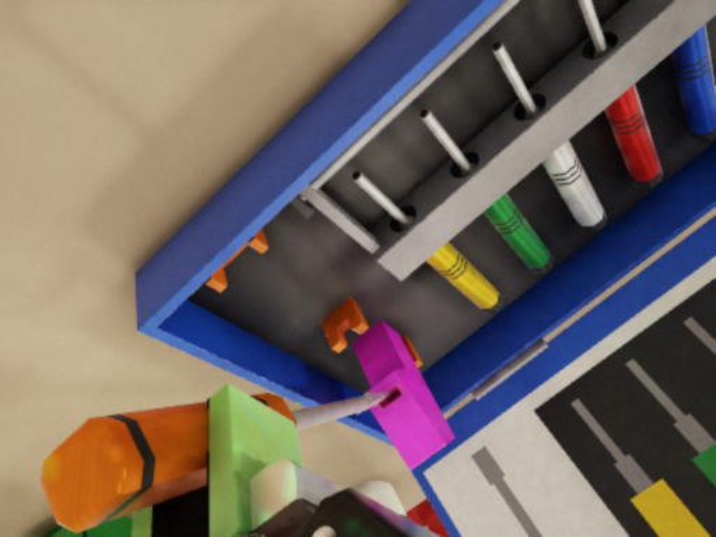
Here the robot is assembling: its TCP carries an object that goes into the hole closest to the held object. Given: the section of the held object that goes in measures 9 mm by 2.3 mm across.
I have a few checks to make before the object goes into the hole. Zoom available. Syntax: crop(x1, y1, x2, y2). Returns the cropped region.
crop(310, 310, 450, 450)
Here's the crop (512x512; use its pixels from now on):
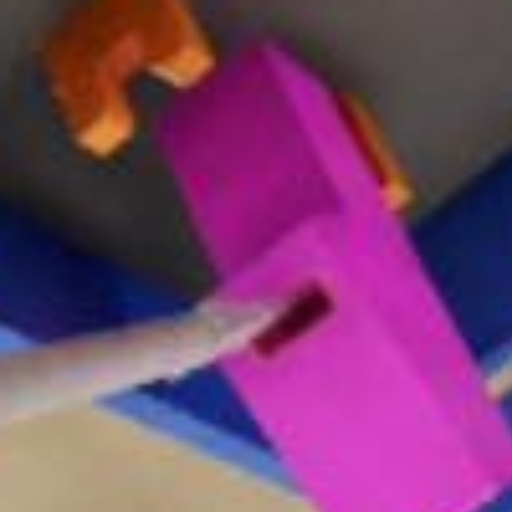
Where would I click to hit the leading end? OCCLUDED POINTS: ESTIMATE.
[260, 322]
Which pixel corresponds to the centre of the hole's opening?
[288, 317]
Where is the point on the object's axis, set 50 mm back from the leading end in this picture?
[101, 362]
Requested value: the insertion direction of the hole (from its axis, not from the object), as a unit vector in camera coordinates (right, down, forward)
[0.37, 0.13, 0.92]
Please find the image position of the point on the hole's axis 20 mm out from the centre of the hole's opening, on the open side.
[232, 333]
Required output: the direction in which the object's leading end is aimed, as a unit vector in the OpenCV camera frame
[0.36, 0.14, 0.92]
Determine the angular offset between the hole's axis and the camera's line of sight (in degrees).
19°
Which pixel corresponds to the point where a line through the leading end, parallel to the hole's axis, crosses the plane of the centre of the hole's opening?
[267, 320]
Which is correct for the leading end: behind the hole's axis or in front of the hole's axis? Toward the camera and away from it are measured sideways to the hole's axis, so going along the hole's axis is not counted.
behind
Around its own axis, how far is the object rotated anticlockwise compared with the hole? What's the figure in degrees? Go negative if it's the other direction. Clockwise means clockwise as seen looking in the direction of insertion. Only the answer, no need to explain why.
0
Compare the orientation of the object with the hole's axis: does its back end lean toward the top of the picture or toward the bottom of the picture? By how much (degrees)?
0°
